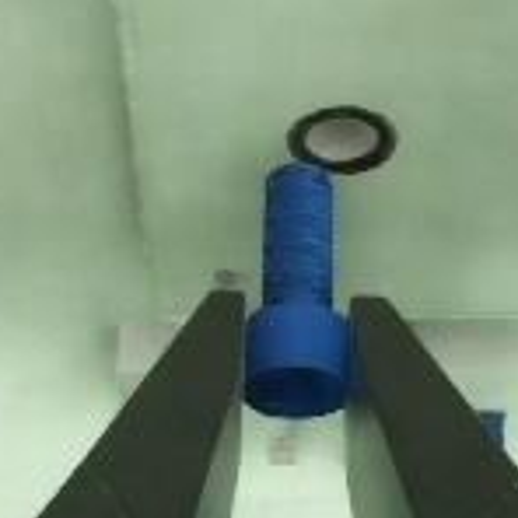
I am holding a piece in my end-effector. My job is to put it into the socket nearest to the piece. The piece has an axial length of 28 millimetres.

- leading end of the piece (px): [298, 183]
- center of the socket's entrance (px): [341, 142]
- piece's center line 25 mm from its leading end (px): [296, 371]
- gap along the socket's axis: 2.7 mm
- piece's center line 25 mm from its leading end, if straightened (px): [304, 371]
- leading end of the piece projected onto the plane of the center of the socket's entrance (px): [298, 164]

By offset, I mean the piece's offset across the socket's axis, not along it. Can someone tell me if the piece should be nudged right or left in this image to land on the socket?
It should be nudged right.

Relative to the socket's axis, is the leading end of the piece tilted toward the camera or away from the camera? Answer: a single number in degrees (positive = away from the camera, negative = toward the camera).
0

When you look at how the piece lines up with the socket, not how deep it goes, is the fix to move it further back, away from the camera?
No

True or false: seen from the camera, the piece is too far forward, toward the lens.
False

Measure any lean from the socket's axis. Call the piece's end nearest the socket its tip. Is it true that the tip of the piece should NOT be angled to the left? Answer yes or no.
no

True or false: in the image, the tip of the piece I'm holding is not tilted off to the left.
True
